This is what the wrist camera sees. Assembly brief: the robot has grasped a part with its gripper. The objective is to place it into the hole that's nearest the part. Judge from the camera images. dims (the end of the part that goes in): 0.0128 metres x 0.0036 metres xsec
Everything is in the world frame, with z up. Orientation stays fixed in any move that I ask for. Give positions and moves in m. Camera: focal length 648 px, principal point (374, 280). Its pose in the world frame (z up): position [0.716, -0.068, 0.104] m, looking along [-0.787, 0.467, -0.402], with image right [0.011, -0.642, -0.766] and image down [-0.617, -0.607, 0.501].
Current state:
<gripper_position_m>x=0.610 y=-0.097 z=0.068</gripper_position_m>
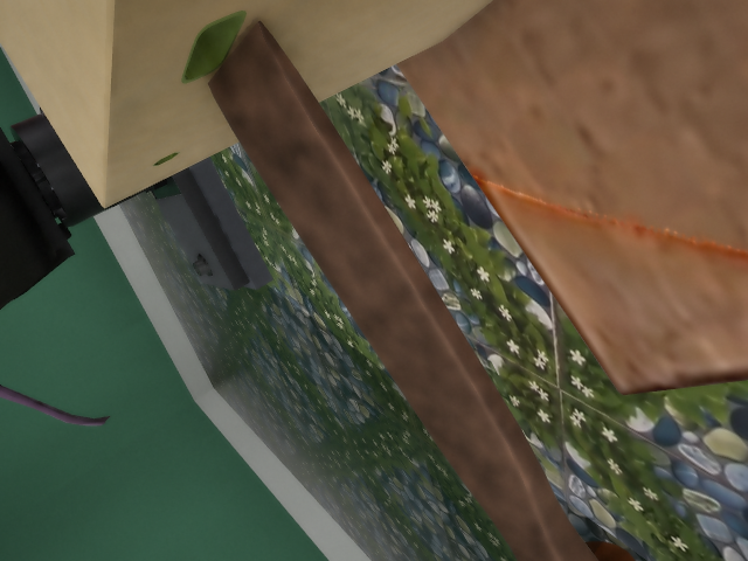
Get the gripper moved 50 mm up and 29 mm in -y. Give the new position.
x=0.610 y=-0.126 z=0.118
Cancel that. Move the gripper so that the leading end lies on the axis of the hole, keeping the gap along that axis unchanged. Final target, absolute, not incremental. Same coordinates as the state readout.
x=0.611 y=-0.098 z=0.070
